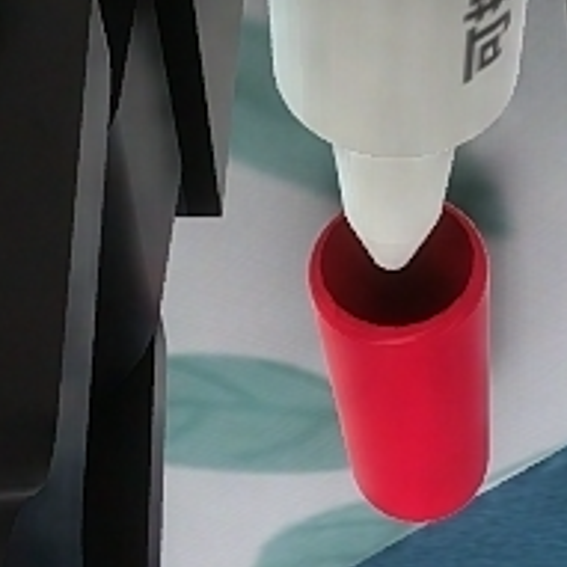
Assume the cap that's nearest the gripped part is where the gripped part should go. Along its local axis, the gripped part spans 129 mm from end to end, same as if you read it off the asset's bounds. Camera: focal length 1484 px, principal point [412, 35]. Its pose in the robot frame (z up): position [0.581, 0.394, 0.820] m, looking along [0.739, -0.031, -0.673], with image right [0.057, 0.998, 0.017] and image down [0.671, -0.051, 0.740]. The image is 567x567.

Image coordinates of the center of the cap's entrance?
[397, 259]
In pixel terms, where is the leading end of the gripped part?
[391, 255]
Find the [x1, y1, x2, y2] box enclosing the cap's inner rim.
[320, 197, 473, 325]
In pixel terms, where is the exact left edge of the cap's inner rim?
[320, 268]
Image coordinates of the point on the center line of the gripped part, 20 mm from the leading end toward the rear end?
[395, 112]
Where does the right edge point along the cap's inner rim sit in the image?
[473, 249]
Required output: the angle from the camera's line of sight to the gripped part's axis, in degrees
32
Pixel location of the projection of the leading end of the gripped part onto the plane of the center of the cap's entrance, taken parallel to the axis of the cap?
[392, 260]
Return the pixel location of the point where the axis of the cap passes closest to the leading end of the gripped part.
[396, 254]
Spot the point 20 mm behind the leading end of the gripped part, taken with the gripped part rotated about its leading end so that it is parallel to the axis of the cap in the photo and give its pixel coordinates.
[373, 106]
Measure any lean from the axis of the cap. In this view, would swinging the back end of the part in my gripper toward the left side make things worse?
No
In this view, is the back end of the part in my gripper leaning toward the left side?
No
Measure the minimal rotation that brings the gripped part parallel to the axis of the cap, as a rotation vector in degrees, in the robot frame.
[0, -2, 5]
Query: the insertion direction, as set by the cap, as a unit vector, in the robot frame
[1.00, 0.00, 0.00]
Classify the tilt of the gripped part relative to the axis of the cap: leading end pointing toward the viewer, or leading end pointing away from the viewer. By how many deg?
2° away
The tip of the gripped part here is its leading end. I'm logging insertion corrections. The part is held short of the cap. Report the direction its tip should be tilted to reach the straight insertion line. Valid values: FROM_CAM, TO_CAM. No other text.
TO_CAM
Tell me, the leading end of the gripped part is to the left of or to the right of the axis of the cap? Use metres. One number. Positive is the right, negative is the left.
0.000
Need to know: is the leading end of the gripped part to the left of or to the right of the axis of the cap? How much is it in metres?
0.000 m
